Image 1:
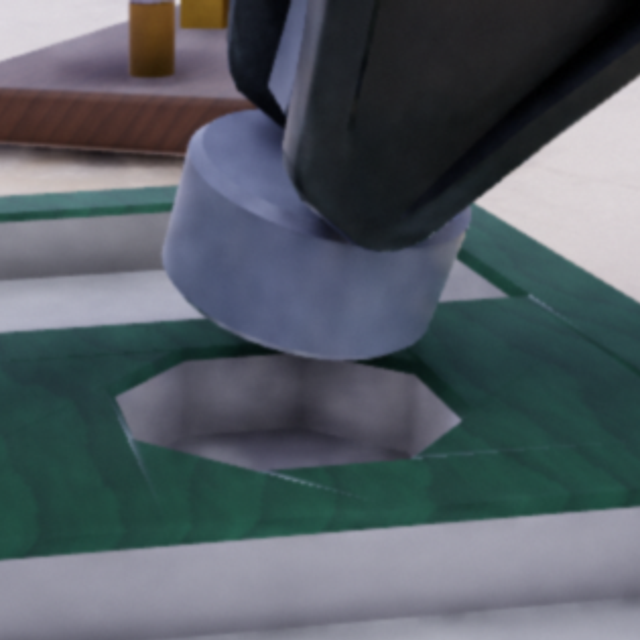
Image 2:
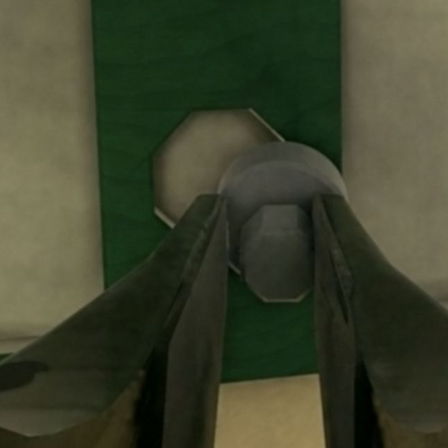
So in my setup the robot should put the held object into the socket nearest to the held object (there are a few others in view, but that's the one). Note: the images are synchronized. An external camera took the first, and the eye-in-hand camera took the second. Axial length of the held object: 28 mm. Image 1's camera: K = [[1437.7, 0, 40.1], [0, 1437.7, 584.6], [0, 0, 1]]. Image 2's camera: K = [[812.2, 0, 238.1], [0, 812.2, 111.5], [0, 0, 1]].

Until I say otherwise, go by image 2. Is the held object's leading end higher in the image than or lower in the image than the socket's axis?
Lower
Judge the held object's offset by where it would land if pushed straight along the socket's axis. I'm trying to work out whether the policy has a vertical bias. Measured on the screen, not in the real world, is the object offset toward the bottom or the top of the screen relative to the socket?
Bottom
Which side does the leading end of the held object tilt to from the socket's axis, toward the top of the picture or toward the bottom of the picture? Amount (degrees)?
10° up
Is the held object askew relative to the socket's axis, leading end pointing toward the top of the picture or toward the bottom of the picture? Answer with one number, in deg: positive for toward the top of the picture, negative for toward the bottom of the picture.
10
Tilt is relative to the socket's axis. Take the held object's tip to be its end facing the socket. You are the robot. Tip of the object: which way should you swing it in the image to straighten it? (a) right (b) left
b
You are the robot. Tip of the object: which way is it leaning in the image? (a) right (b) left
a
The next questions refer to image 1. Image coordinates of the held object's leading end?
(293, 290)
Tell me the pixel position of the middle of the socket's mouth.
(283, 398)
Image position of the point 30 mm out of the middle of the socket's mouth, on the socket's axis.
(301, 48)
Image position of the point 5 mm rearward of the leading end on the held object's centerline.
(308, 243)
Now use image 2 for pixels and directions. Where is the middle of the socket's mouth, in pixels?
(224, 180)
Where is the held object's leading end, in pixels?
(281, 201)
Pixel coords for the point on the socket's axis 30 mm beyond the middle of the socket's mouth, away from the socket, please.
(253, 215)
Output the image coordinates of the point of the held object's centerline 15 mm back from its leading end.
(281, 233)
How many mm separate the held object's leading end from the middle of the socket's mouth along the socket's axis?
6.7 mm
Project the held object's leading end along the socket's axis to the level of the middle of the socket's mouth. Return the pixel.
(274, 193)
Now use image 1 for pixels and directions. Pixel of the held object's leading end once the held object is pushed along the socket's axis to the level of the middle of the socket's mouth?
(289, 358)
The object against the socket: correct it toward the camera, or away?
toward the camera
